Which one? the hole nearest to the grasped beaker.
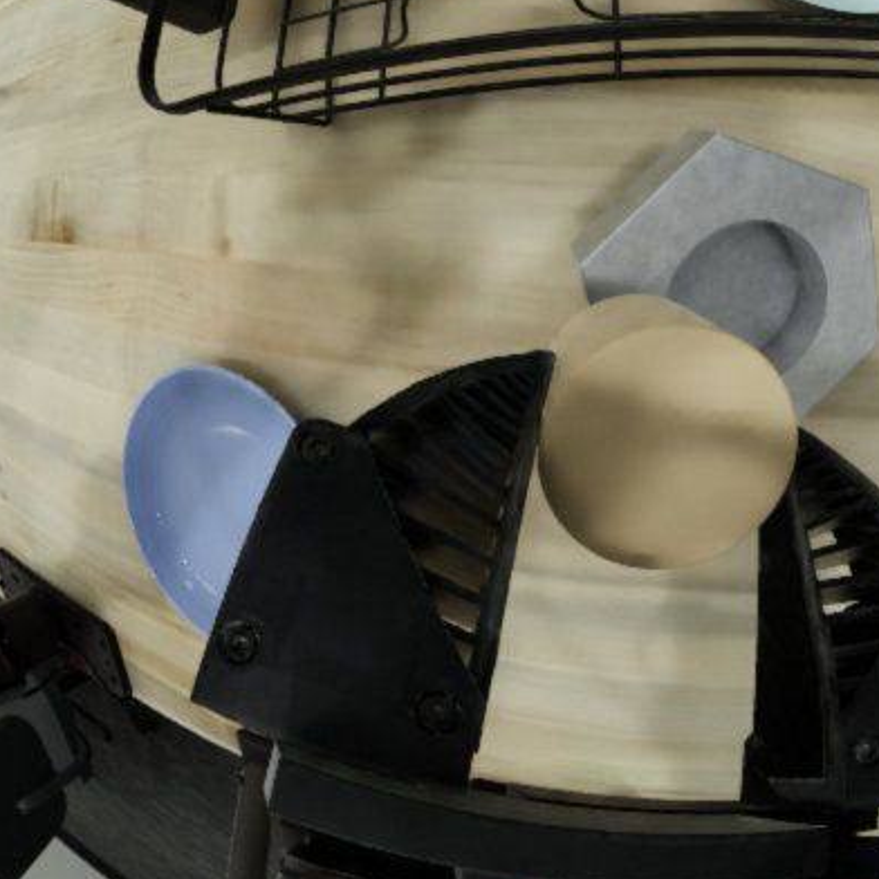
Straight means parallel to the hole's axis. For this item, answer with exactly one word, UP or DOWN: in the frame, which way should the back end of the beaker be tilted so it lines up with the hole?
DOWN

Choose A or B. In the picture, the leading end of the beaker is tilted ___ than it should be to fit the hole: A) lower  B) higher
A

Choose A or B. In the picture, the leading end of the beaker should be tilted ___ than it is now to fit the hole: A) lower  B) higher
B

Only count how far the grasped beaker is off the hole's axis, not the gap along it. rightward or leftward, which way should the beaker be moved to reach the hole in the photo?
rightward

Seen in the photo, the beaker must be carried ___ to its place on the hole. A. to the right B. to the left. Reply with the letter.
A

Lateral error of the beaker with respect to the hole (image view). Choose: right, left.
Left

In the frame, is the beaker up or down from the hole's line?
It's down from the line in the frame.

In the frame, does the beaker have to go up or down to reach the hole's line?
It has to go up in the frame.

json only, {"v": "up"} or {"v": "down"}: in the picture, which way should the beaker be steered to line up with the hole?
{"v": "up"}

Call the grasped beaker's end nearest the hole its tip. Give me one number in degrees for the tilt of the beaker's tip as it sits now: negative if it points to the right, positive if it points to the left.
-3°

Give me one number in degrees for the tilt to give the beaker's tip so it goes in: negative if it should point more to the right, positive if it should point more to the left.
+3°

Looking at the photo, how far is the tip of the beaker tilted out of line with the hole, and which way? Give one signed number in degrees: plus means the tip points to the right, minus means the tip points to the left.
3°
